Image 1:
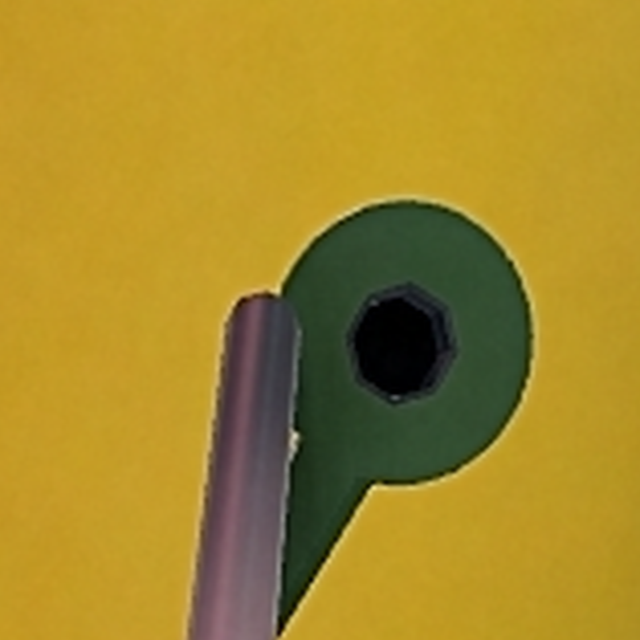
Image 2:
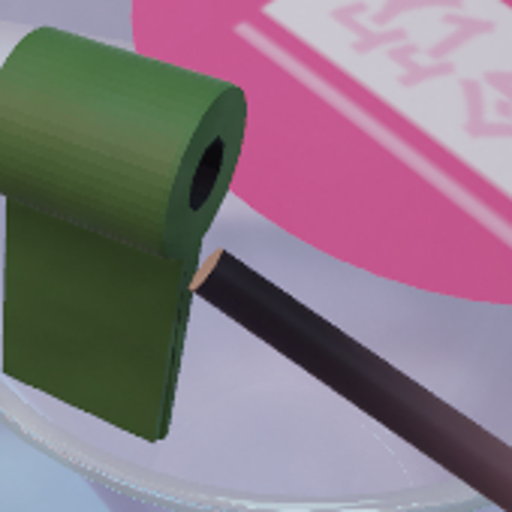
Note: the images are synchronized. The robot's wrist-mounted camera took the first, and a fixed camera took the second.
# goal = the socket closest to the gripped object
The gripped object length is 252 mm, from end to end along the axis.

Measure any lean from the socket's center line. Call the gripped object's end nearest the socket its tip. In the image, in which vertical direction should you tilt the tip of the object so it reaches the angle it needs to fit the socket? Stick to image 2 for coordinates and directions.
Down
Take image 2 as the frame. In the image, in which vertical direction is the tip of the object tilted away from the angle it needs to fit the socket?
Up
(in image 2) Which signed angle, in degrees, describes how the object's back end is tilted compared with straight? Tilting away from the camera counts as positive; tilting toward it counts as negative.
+27°
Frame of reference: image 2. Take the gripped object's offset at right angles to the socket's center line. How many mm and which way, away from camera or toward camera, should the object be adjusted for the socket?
4.5 mm away from the camera.
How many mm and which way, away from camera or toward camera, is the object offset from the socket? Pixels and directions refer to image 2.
4.5 mm toward the camera.
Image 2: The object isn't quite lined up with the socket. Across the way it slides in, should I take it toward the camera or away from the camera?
away
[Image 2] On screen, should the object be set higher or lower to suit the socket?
higher
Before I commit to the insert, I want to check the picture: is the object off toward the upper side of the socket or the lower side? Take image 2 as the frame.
It's off toward the lower side in the picture.
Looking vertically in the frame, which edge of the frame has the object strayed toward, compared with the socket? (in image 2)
The bottom edge
